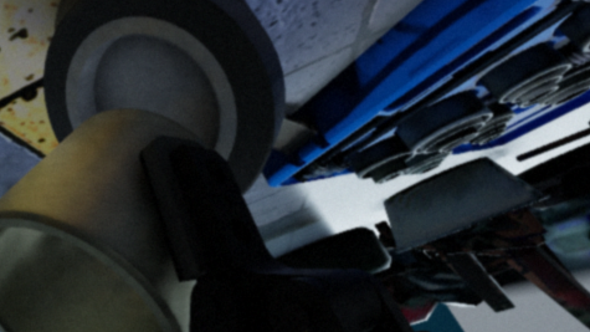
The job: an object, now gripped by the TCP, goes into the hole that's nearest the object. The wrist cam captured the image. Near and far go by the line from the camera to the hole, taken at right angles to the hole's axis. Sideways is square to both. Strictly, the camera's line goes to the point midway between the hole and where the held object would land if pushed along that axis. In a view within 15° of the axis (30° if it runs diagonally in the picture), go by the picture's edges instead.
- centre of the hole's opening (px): (142, 113)
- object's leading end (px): (142, 188)
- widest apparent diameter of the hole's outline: 158 px
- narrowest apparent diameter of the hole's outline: 133 px
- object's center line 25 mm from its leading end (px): (116, 230)
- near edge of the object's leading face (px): (203, 138)
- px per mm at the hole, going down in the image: 2.3
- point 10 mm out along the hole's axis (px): (131, 121)
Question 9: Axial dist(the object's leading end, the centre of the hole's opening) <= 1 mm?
no
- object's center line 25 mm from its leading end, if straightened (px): (110, 223)
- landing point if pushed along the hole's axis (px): (171, 156)
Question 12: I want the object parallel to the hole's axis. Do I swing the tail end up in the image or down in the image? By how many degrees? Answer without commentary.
6.6° up
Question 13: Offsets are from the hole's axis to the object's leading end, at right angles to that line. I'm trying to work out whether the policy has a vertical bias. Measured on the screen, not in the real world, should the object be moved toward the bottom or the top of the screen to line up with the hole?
Top
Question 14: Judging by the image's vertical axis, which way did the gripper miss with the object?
Down
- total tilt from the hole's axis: 6.6°
